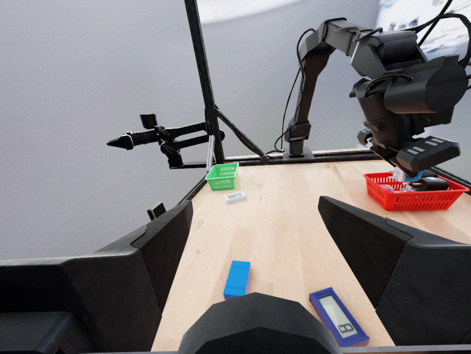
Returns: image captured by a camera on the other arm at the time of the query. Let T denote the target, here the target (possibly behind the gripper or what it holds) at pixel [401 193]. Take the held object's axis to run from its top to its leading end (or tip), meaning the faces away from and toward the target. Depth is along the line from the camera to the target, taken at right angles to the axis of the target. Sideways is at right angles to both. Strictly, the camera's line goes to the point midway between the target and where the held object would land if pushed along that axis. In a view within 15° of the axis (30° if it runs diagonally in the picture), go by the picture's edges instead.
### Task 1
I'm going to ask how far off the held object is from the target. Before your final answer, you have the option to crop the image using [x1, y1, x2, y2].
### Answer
[371, 140, 471, 240]
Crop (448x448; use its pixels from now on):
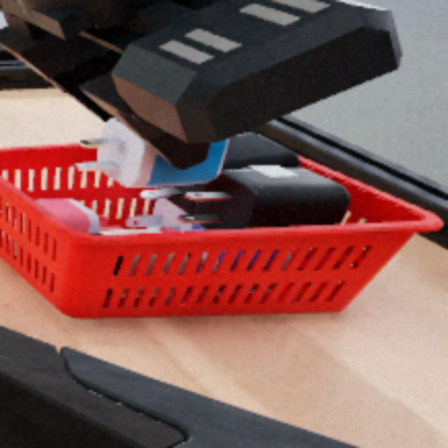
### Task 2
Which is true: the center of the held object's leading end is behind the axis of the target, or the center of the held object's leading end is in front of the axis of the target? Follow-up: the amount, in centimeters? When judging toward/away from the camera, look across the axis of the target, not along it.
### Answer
Hard to tell from this view: probably between 0.7 cm in front and 0.4 cm behind. A closer look or another angle would help.
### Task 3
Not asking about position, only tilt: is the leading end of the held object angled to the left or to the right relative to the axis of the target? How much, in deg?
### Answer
2 degrees right
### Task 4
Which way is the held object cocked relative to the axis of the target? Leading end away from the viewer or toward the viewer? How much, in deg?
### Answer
3 degrees away
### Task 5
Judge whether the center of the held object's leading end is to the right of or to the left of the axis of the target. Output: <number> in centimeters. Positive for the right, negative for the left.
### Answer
0.0
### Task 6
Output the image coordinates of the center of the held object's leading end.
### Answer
[153, 178]
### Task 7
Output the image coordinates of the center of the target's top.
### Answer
[136, 237]
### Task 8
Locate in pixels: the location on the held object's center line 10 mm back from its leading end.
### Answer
[156, 160]
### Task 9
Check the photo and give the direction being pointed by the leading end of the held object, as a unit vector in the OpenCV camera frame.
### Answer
[0.20, 0.90, 0.39]
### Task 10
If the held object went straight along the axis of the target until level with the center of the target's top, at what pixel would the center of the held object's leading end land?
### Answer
[137, 237]
